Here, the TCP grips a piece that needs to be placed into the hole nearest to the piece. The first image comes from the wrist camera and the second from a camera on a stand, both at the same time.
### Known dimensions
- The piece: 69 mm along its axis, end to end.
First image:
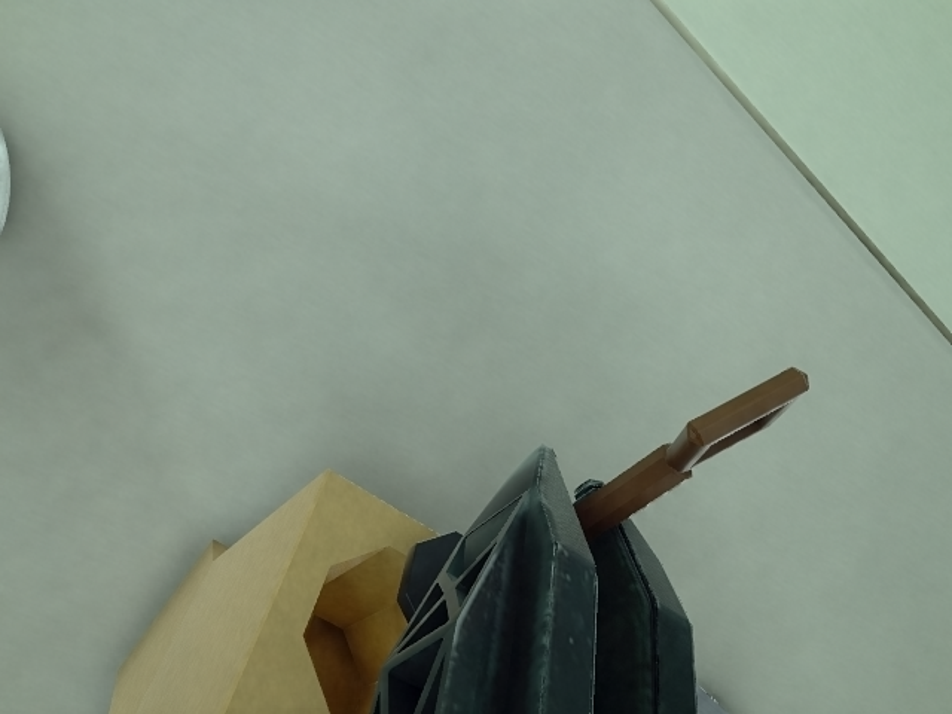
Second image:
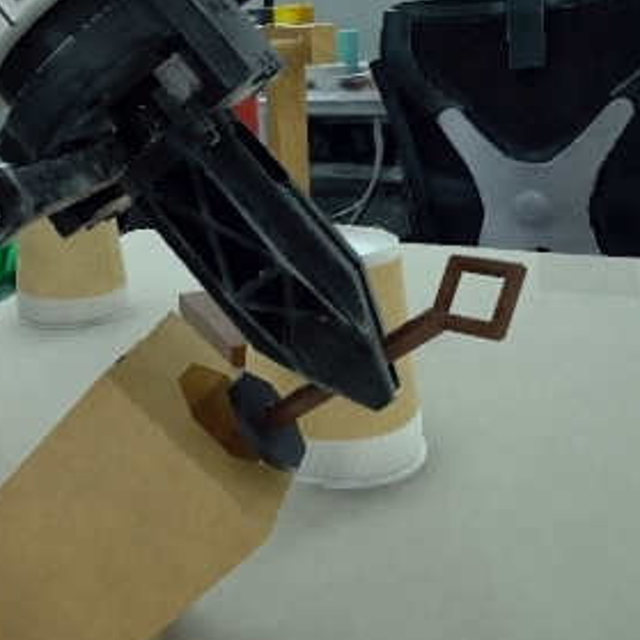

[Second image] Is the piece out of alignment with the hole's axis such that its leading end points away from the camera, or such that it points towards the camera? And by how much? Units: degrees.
Towards, 1°

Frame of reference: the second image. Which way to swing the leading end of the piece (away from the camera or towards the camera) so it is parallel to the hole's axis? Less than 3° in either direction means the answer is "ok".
ok

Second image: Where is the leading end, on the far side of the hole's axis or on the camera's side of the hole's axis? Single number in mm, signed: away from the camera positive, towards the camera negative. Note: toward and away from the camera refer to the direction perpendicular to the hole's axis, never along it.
-5.6
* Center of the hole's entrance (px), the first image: (392, 640)
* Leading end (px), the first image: (459, 608)
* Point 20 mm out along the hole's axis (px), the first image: (460, 610)
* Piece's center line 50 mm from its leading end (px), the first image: (684, 456)
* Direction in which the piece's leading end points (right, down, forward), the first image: [-0.62, 0.57, 0.54]
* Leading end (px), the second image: (262, 424)
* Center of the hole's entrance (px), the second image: (228, 412)
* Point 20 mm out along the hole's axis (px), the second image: (280, 361)
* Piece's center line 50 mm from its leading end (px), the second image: (443, 315)
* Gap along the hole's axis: 7.6 mm
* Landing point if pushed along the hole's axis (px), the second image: (242, 443)
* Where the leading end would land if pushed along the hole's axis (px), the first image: (434, 619)

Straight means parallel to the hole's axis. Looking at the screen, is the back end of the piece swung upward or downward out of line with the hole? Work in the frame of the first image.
upward

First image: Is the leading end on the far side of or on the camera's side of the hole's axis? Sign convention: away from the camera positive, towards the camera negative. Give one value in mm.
9.5

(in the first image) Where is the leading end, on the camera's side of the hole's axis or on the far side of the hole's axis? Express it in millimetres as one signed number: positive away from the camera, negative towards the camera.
9.5

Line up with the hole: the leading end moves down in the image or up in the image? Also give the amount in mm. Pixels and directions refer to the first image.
Down, 0.3 mm
